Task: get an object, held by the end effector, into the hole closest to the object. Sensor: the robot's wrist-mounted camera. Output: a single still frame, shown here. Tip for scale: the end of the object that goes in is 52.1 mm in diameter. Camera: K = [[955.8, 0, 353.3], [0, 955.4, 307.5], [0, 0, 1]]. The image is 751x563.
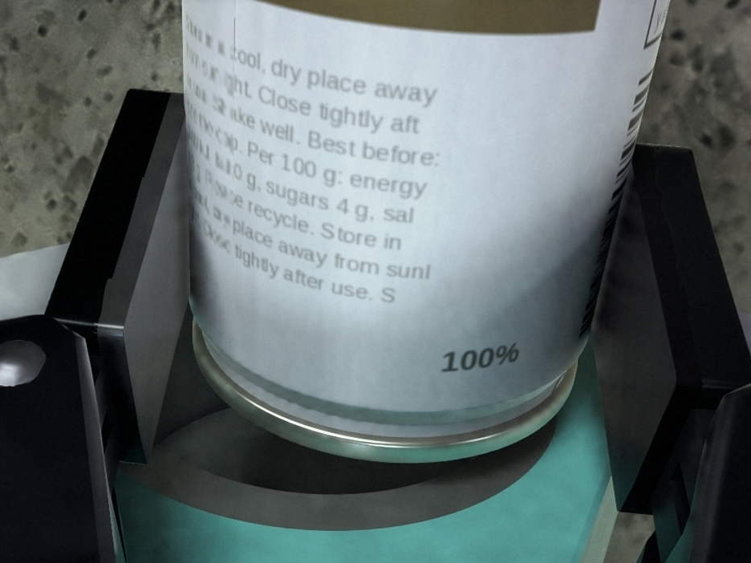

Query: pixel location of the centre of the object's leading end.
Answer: (384, 339)

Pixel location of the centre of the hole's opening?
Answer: (318, 369)

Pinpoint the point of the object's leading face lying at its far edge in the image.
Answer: (387, 250)

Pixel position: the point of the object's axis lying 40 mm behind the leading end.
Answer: (416, 46)

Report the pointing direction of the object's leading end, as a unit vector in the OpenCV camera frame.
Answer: [-0.07, 0.85, 0.52]

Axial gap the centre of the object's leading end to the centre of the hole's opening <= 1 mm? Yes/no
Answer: No

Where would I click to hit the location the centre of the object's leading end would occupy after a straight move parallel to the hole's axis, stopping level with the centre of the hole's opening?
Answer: (380, 378)

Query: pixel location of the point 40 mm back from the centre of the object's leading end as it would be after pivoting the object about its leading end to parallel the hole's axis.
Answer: (416, 40)

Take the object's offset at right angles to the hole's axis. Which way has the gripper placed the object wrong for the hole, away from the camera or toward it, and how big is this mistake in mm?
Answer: Toward the camera, 1 mm.

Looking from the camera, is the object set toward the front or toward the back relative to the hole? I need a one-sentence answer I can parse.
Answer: It is set toward the front.

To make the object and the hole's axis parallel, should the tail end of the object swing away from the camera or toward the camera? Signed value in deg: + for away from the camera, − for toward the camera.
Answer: 4
